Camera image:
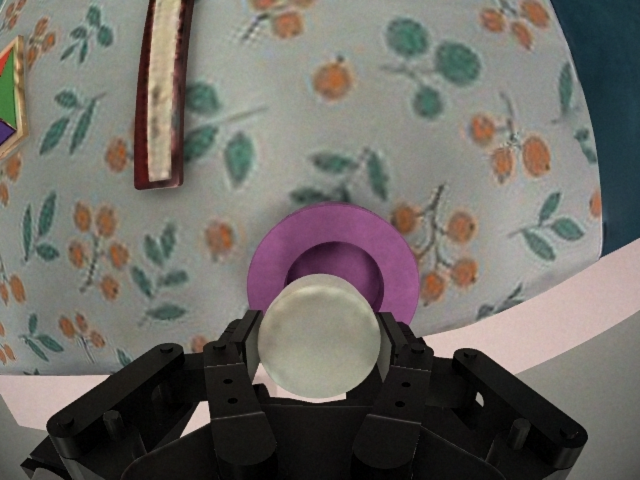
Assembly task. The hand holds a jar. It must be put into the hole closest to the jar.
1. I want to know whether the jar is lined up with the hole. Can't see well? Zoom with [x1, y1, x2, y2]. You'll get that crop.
[240, 180, 470, 410]
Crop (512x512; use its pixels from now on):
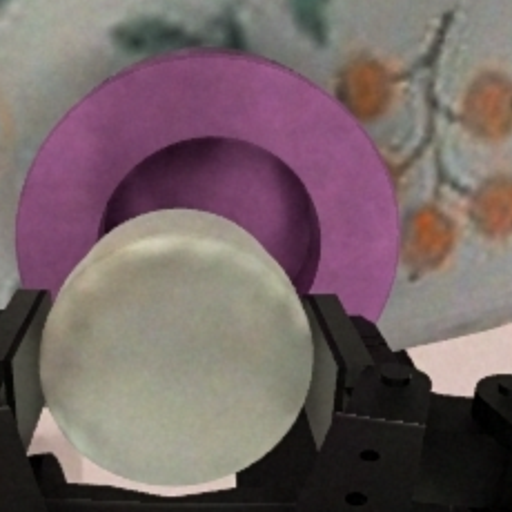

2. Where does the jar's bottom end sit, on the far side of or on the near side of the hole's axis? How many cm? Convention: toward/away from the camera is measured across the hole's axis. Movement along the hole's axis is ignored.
far side, 0.8 cm

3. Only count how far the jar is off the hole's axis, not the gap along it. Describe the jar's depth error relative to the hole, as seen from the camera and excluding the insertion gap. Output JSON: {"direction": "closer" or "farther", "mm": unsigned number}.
{"direction": "farther", "mm": 8}

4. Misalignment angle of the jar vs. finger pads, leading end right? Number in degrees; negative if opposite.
+0.4

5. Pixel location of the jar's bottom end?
(175, 315)

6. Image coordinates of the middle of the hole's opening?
(208, 252)

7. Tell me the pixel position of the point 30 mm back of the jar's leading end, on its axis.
(172, 375)

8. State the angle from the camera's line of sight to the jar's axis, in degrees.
22.9°

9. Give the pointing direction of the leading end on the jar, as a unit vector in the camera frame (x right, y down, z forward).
[0.02, -0.15, 0.99]

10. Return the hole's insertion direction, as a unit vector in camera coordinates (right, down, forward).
[0.03, -0.17, 0.99]

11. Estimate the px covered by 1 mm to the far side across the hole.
3.7

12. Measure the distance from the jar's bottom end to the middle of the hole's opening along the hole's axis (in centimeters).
2.1 cm

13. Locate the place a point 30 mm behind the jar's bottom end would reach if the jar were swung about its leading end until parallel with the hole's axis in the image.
(171, 378)

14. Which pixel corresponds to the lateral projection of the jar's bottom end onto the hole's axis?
(209, 282)
